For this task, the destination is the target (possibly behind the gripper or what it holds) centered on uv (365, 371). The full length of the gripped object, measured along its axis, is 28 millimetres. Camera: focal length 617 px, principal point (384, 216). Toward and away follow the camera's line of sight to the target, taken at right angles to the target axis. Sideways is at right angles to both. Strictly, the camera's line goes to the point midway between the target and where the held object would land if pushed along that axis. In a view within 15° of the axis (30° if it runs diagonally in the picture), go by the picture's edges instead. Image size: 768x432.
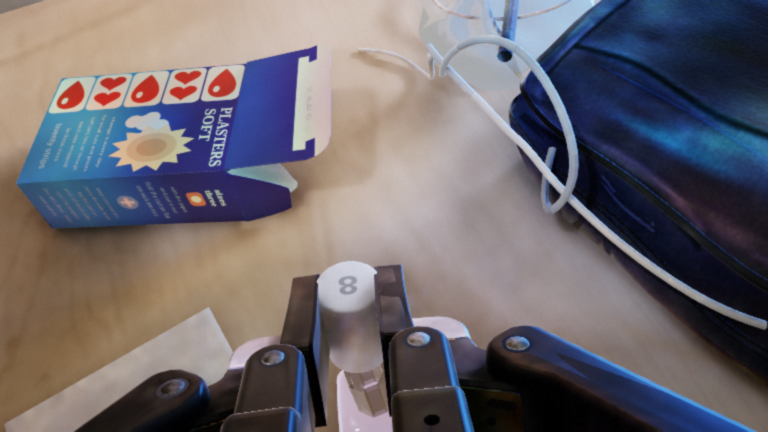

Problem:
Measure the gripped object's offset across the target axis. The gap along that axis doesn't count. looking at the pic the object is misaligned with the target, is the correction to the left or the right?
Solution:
to the left
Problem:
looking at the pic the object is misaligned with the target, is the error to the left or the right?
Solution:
to the right
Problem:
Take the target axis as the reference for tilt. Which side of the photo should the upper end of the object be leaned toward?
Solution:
The left.
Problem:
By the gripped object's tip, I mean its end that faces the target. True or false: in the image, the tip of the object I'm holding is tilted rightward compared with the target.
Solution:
False
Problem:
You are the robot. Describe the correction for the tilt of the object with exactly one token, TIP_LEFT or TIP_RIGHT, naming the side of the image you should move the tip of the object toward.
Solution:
TIP_RIGHT
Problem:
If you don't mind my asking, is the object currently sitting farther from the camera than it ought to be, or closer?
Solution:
farther
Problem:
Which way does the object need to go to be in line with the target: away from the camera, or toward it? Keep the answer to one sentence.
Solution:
It needs to go toward the camera.
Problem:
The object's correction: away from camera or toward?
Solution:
Toward the camera.
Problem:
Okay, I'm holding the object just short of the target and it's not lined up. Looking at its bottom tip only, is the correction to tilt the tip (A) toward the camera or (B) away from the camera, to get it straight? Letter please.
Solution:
B
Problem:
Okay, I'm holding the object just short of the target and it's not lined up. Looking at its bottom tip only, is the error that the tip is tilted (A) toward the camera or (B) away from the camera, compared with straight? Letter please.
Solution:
A
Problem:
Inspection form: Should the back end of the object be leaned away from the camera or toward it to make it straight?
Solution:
The back end should be leaned 10° toward the camera.
